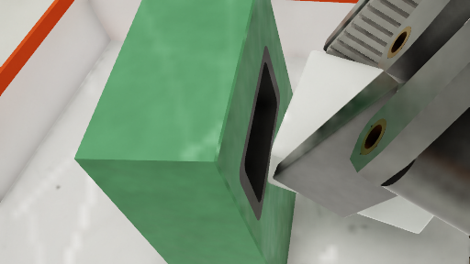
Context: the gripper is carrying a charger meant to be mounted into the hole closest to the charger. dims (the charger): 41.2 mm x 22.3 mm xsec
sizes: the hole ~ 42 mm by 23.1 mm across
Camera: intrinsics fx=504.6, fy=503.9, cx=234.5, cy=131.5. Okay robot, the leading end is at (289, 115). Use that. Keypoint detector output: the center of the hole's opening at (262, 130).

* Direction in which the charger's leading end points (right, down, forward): [-0.93, -0.30, 0.19]

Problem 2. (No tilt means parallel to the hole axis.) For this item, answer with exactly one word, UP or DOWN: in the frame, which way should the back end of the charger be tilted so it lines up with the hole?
UP

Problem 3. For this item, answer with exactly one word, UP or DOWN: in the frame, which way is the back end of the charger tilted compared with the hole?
DOWN

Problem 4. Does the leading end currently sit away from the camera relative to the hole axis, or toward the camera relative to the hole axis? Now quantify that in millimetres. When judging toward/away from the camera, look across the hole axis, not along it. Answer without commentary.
0 mm

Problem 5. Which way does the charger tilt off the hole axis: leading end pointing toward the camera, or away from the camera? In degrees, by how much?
Toward, 5.6 degrees
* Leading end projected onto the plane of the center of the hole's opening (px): (262, 115)

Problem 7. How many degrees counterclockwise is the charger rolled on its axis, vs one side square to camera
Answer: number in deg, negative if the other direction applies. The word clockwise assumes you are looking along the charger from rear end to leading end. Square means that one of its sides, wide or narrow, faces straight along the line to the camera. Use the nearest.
-35.4
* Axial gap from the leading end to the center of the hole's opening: 9 mm
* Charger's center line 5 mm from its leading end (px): (304, 119)
